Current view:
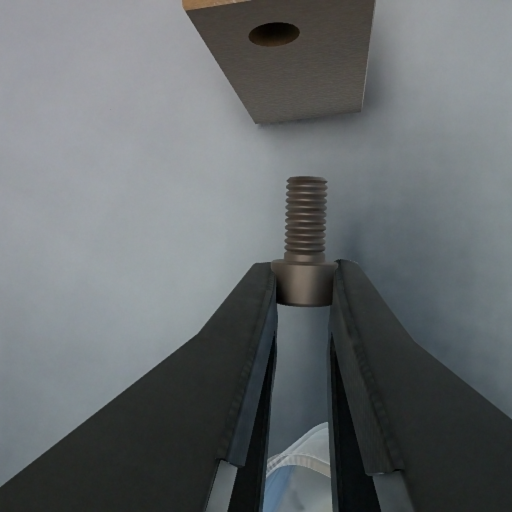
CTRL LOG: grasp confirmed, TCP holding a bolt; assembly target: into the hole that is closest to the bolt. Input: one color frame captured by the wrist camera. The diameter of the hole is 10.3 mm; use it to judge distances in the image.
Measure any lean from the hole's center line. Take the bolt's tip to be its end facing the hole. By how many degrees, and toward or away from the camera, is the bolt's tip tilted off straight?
5 degrees, toward the camera.
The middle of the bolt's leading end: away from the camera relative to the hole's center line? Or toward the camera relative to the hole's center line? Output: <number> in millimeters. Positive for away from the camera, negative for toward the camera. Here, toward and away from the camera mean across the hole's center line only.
-4
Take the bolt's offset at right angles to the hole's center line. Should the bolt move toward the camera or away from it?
away
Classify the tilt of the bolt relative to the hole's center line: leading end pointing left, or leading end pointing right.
right
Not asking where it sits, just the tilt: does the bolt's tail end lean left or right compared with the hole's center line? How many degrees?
left, 5°
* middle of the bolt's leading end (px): (307, 177)
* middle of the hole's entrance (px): (274, 35)
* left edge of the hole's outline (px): (248, 37)
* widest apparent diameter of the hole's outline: 52 px
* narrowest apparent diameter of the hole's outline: 24 px
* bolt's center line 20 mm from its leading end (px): (303, 281)
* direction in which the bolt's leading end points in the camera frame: [0.02, -1.00, -0.07]
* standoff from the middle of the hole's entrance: 30 mm
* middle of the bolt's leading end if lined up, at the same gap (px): (283, 183)
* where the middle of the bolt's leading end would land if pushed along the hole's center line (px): (296, 23)
